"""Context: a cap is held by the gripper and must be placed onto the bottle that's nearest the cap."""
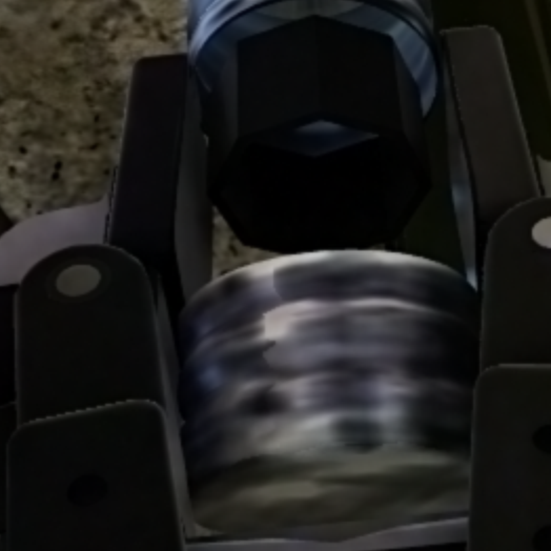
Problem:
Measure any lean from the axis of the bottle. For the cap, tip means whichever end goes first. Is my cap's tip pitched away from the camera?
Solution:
No.

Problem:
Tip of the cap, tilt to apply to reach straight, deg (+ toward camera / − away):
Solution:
-15.0°

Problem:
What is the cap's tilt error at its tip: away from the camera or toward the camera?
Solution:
The tip is off by 15.0° toward the camera.

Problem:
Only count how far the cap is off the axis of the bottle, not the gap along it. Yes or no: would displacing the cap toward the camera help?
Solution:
No
